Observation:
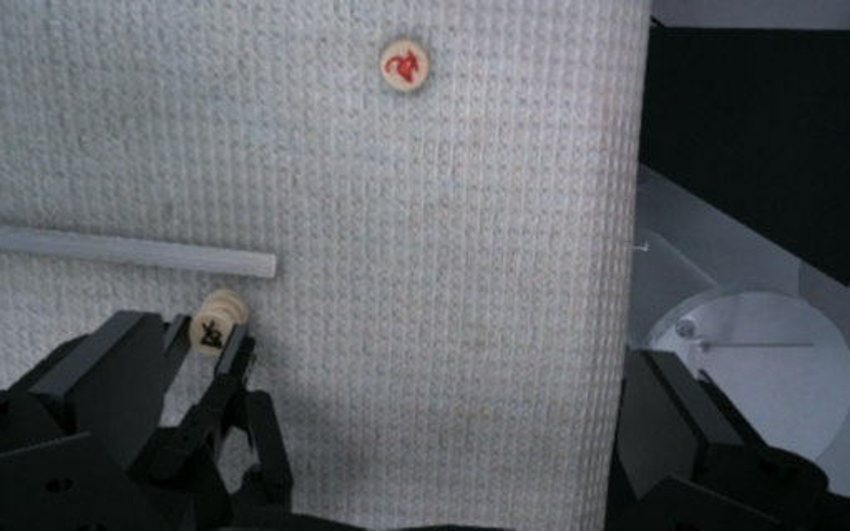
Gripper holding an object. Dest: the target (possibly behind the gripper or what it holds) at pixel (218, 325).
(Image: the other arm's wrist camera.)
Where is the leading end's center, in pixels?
[217, 327]
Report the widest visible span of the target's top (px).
45 px
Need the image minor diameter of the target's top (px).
40 px
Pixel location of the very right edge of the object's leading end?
[239, 328]
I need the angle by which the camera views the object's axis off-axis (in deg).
26.7 degrees
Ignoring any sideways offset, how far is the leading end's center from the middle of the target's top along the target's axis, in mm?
2 mm
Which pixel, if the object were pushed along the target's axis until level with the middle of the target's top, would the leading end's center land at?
[218, 326]
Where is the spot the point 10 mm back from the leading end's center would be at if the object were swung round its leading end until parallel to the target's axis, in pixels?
[212, 334]
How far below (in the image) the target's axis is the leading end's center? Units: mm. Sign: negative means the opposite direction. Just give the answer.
0
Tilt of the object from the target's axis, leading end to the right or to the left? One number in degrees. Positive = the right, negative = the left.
+4.7
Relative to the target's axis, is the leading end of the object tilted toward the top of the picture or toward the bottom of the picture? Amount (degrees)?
Down, 1.5 degrees
